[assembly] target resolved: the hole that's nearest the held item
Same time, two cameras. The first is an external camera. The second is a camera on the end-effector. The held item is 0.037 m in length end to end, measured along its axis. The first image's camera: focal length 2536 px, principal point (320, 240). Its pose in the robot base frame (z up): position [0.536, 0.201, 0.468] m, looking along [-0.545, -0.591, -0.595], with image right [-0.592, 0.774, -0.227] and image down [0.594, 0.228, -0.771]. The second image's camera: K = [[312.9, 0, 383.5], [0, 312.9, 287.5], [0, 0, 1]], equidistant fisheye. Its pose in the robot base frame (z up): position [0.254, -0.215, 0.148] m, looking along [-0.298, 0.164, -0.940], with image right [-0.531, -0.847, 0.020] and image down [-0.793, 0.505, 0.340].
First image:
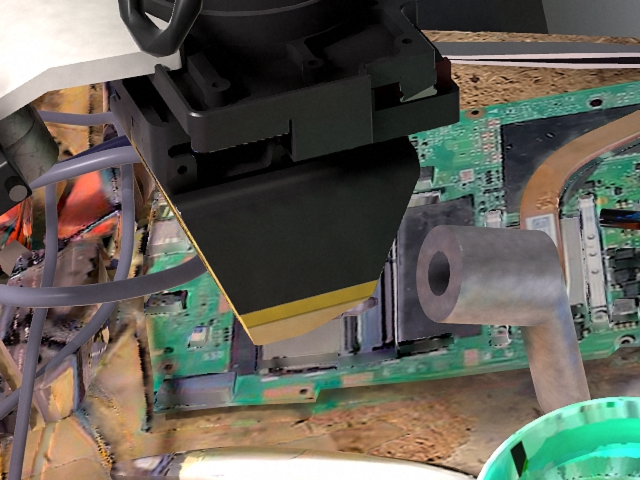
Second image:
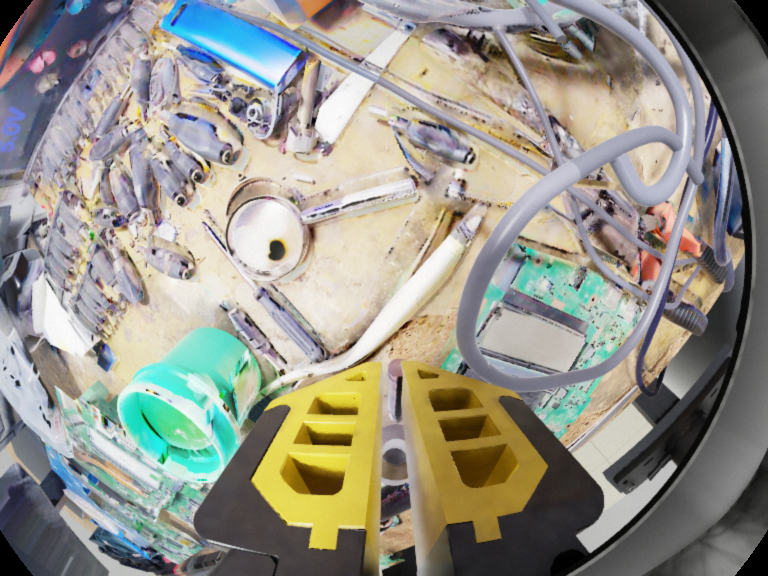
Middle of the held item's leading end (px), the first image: (376, 301)
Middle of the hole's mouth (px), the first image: (438, 273)
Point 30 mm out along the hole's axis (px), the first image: (336, 268)
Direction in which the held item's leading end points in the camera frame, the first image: [0.93, -0.11, 0.36]
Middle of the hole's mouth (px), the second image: (396, 451)
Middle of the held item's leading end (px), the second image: (397, 421)
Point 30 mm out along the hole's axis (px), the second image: (399, 436)
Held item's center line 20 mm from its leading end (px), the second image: (398, 396)
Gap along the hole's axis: 15.4 mm
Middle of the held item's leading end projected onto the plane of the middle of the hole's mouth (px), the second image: (395, 431)
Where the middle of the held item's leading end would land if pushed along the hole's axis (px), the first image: (428, 303)

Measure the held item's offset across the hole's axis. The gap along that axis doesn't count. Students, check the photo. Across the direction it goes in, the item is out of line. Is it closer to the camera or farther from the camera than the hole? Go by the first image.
Farther

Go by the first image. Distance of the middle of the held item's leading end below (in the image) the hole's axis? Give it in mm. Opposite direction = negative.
7.9

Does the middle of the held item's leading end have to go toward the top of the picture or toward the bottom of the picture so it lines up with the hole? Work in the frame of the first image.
Up
